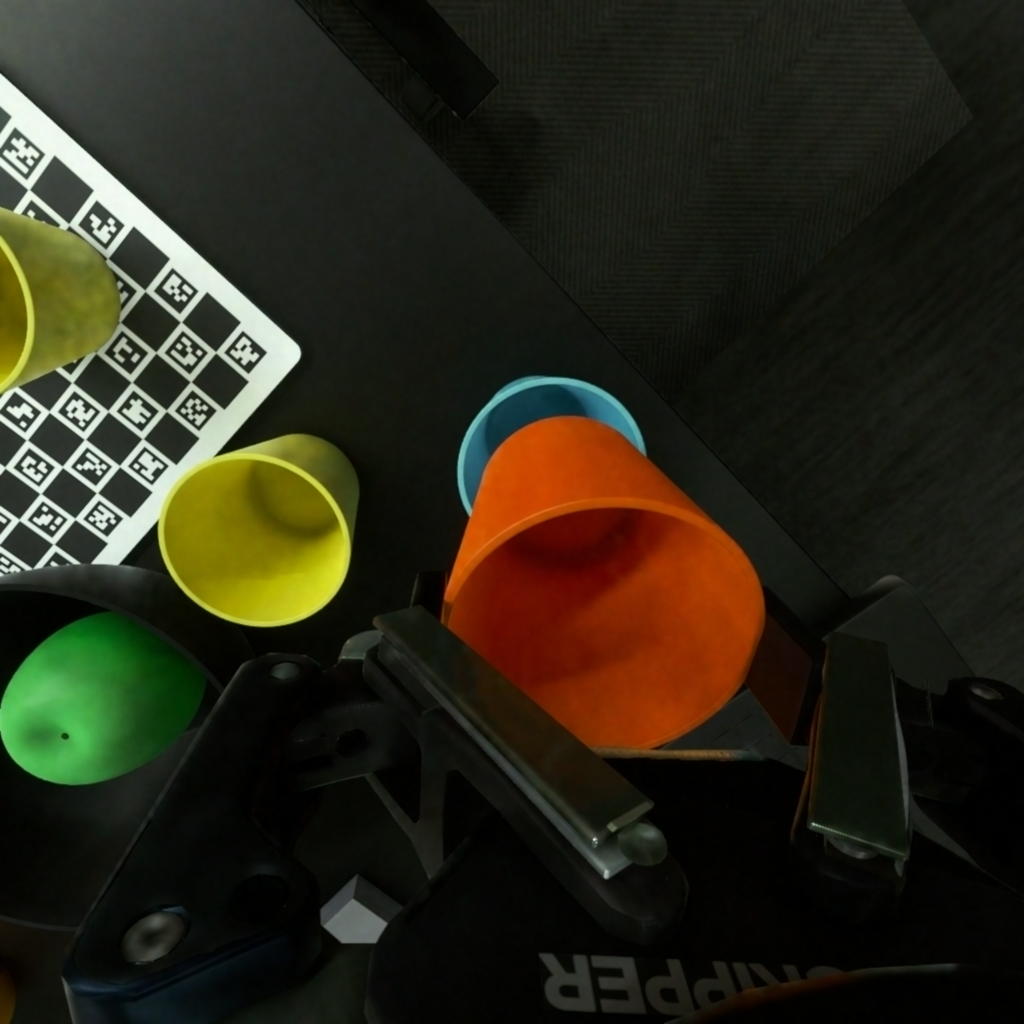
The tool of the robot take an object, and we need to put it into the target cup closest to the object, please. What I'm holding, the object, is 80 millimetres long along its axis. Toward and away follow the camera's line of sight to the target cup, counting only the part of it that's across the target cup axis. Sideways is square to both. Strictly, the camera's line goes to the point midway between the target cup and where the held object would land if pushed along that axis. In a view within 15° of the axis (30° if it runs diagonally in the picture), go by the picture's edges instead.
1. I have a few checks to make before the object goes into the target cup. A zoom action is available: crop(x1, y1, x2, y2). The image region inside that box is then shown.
crop(380, 220, 900, 740)
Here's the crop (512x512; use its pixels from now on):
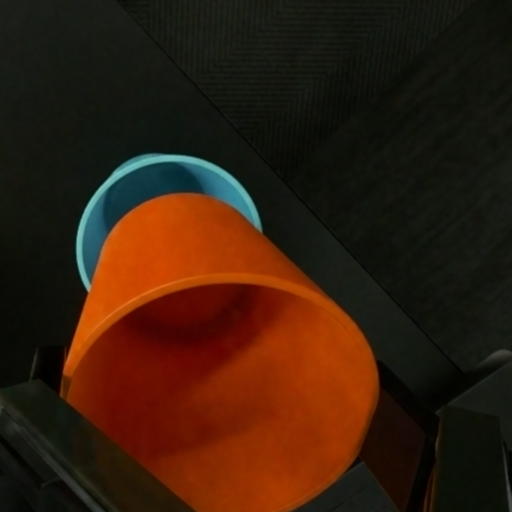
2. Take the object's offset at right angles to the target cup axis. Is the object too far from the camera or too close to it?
Too close to the camera, by 4.7 mm.
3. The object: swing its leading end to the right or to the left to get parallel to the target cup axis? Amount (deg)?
Left, 4°
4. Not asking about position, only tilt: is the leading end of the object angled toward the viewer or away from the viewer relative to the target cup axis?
Toward
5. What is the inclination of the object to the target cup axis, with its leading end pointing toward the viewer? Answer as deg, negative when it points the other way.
8
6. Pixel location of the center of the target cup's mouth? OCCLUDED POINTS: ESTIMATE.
(170, 249)
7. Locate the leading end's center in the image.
(180, 269)
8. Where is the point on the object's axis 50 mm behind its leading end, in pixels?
(200, 348)
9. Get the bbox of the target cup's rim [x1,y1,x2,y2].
[82, 162, 257, 330]
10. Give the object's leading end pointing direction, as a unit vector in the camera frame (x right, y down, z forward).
[-0.04, -0.47, 0.88]
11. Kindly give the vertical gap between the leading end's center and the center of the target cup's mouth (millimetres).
40.7 mm
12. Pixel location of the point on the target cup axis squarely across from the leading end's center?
(183, 281)
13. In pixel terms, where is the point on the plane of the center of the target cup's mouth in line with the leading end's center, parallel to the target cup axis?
(168, 238)
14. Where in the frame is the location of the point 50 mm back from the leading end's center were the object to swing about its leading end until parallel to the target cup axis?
(203, 325)
